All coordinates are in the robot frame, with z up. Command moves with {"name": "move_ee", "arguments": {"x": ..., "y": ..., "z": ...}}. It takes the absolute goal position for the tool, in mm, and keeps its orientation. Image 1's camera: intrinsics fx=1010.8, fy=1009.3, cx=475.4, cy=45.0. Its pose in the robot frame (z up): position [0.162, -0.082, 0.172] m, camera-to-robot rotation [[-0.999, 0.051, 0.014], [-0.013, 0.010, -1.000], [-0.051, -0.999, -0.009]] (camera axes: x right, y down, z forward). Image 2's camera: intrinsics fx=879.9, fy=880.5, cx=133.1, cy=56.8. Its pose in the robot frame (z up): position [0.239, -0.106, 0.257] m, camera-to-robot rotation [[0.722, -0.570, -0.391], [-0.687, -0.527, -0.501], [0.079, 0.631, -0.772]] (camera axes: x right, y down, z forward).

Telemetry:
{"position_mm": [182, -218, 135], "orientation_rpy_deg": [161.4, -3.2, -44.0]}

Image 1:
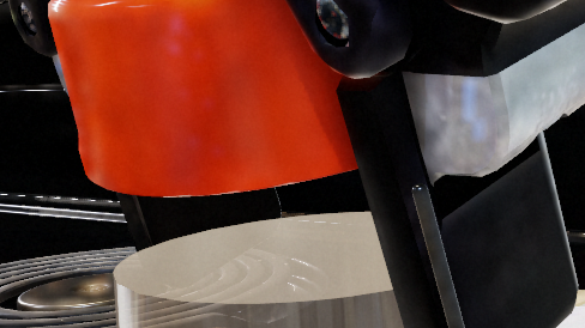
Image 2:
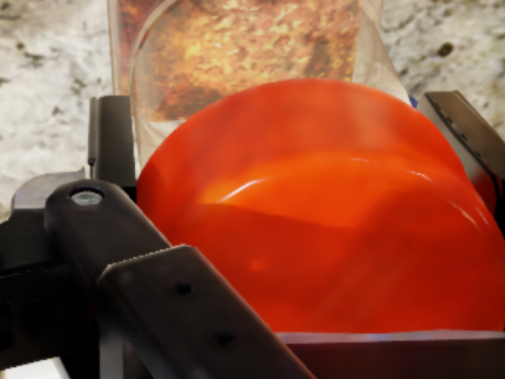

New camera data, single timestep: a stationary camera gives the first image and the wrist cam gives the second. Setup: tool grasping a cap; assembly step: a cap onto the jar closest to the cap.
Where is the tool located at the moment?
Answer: [182, -218, 135]
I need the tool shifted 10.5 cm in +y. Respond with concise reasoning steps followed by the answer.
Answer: Now at [182, -218, 135]
Move by [0, 105, 0]
x: 182 + 0 = 182
y: -218 + 105 = -113
z: 135 + 0 = 135
So: {"name": "move_ee", "arguments": {"x": 182, "y": -113, "z": 135}}
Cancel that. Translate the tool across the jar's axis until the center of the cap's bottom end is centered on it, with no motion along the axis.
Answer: {"name": "move_ee", "arguments": {"x": 183, "y": -218, "z": 135}}
